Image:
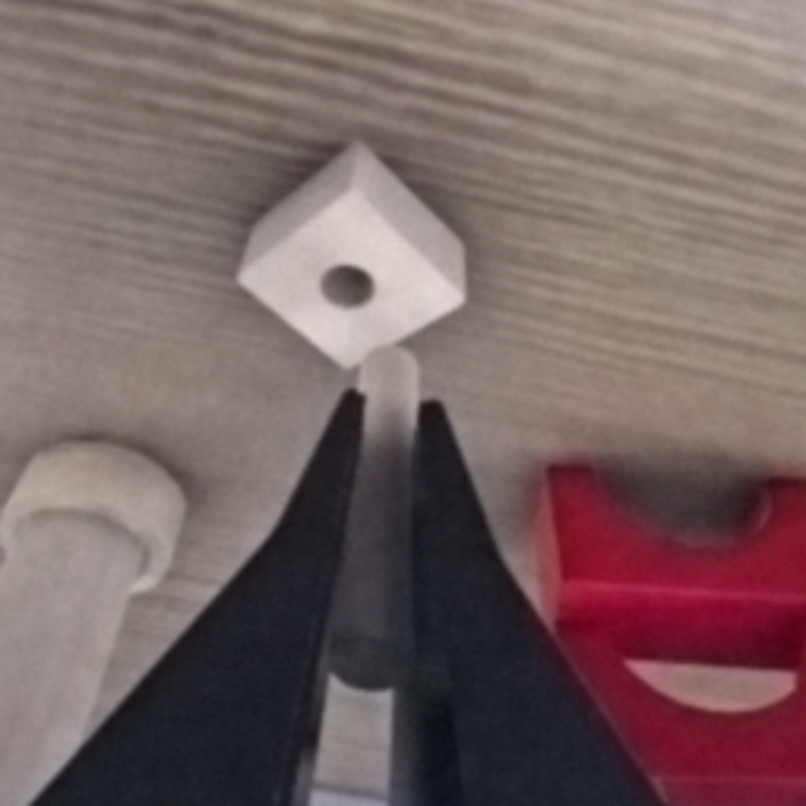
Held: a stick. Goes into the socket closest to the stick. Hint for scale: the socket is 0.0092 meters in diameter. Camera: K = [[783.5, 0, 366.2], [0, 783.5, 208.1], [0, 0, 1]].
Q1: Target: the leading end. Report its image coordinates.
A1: [389, 366]

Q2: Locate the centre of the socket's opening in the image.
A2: [347, 288]

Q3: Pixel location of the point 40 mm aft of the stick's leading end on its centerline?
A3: [375, 590]

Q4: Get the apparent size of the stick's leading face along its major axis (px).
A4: 57 px

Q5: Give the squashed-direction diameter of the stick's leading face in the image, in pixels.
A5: 46 px

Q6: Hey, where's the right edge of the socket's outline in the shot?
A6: [374, 291]

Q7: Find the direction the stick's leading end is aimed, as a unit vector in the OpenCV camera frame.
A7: [0.07, -0.45, 0.89]

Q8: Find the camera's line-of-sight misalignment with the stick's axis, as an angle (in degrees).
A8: 38°

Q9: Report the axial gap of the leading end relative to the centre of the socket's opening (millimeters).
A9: 16.1 mm

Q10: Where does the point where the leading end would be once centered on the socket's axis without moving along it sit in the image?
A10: [337, 355]

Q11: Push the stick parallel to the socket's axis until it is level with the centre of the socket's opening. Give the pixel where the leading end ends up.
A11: [394, 299]

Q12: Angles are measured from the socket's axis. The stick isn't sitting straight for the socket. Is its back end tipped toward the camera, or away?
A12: Toward
